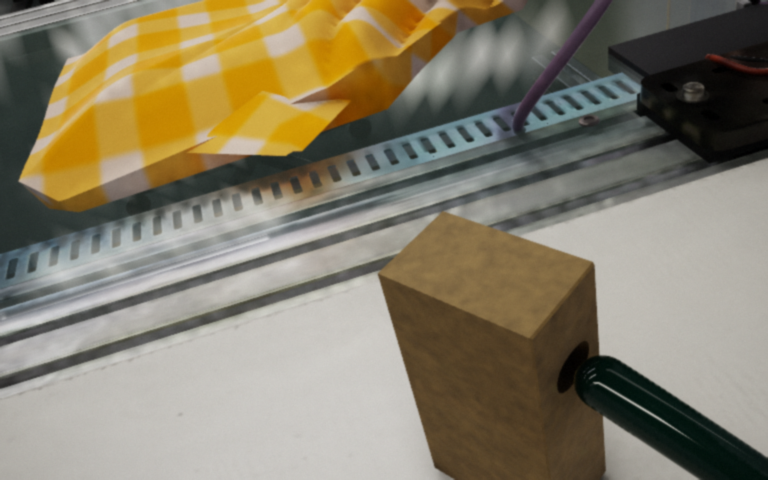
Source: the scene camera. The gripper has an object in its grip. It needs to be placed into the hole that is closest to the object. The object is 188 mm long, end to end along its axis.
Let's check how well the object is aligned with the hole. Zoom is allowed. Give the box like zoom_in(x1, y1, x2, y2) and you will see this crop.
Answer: zoom_in(488, 200, 768, 480)
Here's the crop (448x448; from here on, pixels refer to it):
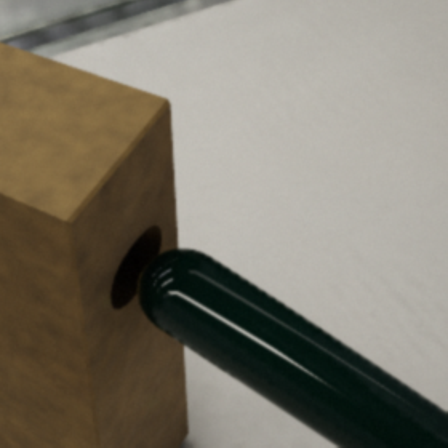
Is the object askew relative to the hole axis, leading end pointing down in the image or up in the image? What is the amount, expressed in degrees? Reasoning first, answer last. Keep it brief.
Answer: Leading end at (148, 267)
30 mm back along its center line: (322, 383)
If it were straight, that would be at (336, 349)
The difference has a component of 37.2 px down in the image
At about 6.99 px/mm, that's 37.2 / 6.99 = 5.3 mm
Its tail end leans asin(5.3 / 30) = 10° that way, so its leading end points up in the image
Final answer: Up, 10°
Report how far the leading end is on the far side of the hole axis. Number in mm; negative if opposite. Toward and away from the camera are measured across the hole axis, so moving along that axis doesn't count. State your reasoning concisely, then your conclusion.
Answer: Leading end at (148, 267), hole at (136, 267)
Gap along the axis ≈ 1.7 mm
Pushed straight in, it lands at (138, 263)
Its miss has a component of 0.4 px farther from the camera
Scale that way ≈ 2.36 px/mm
Offset = 0.4 / 2.36 = 0.2 mm
Final answer: 0.2
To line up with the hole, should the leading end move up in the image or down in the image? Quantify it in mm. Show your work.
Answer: Leading end at (148, 267), hole at (136, 267)
Gap along the axis ≈ 1.7 mm
Pushed straight in, it lands at (138, 263)
Its miss has a component of 4.2 px up in the image
Scale that way ≈ 6.33 px/mm
Offset = 4.2 / 6.33 = 0.7 mm
Final answer: Down, 0.7 mm
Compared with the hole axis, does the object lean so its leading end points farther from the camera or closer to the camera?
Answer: Closer
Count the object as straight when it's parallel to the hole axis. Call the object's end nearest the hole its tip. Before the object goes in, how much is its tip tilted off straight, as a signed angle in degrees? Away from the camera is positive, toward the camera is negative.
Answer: -4°
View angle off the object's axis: 74°
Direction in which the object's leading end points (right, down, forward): [-0.70, -0.47, 0.54]
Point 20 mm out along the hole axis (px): (256, 319)
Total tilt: 11°
